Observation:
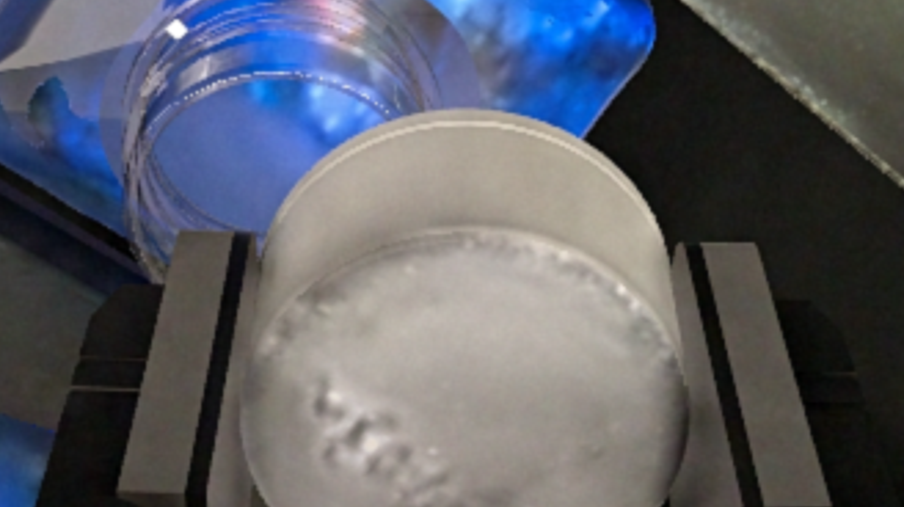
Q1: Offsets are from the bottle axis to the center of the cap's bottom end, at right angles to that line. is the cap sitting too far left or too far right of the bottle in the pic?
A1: too far right
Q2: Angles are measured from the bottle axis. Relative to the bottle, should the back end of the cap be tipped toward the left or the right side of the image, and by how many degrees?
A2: Toward the right side, 6 degrees
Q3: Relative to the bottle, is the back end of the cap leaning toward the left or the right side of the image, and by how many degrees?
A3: Toward the left side, 6 degrees
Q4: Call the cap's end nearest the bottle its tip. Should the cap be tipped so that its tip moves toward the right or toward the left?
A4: Its tip should move toward the left.
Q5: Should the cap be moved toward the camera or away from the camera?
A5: toward the camera
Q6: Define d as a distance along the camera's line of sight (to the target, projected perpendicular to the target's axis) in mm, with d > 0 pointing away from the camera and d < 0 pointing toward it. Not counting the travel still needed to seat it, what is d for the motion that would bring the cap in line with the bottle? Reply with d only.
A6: -3.4
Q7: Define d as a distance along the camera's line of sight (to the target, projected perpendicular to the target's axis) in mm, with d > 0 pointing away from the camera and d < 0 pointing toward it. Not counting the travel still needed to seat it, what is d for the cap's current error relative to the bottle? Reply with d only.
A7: 3.4
